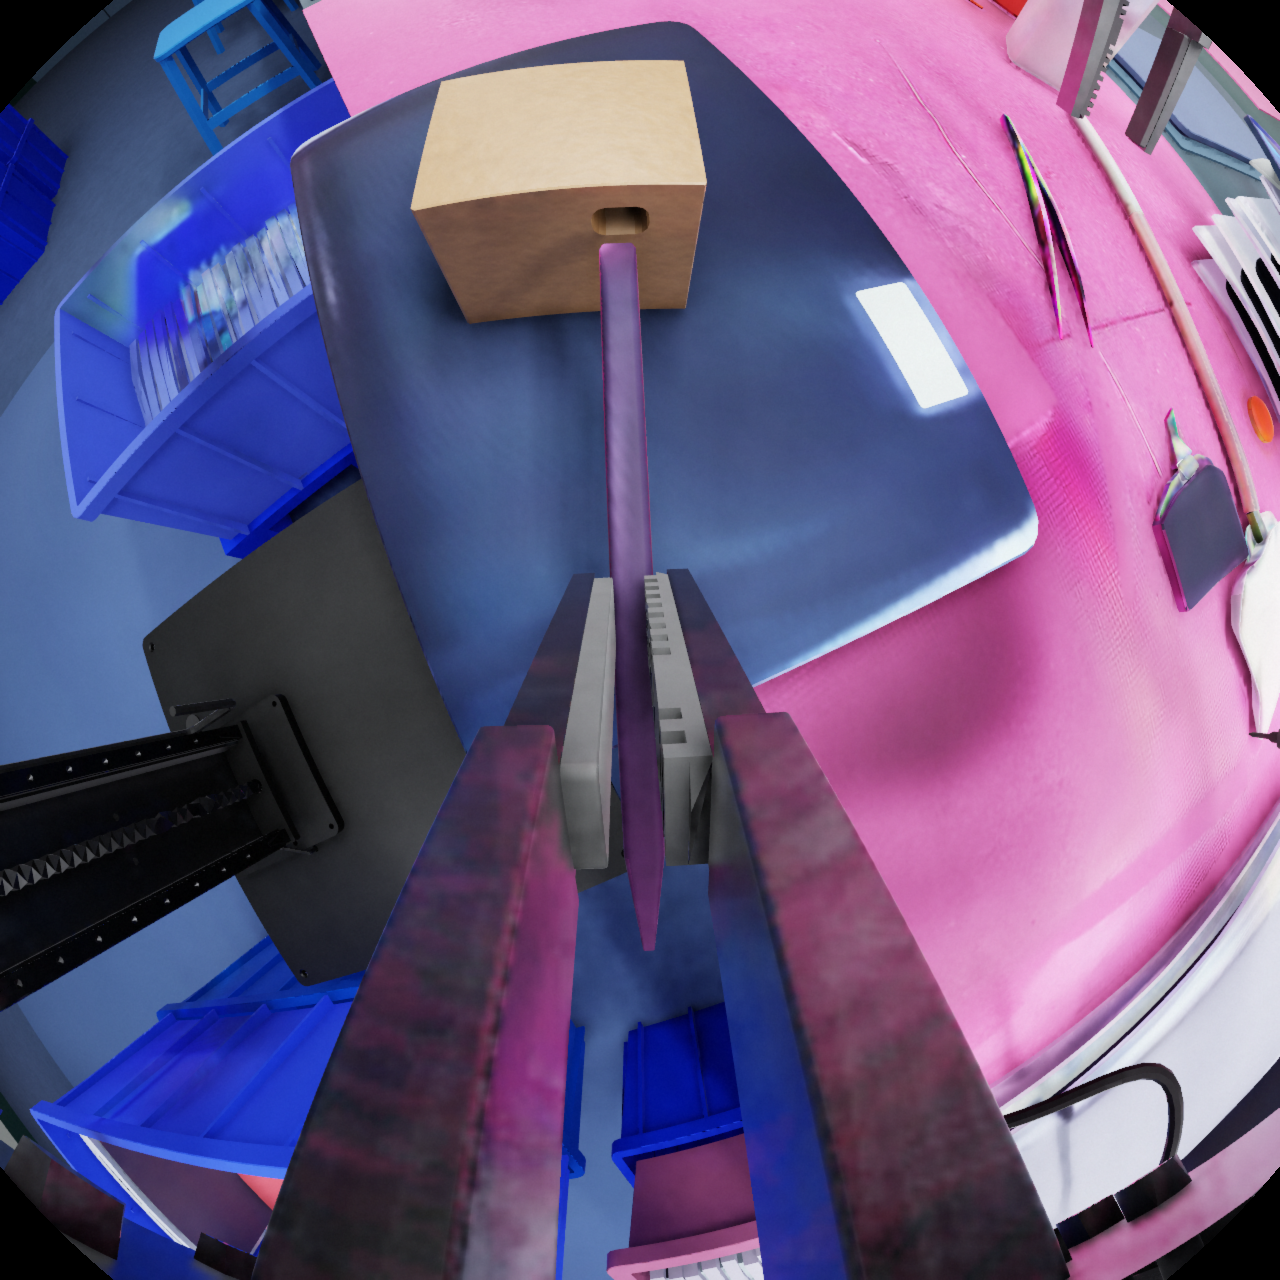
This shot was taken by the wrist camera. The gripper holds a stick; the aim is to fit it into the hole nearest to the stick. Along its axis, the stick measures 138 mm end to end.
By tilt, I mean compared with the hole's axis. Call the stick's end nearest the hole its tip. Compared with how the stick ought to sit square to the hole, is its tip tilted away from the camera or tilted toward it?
Toward it
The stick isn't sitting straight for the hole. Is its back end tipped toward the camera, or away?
Away
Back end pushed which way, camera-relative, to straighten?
Toward the camera.
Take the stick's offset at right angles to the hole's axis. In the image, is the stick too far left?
Yes
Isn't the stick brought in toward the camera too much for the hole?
Yes
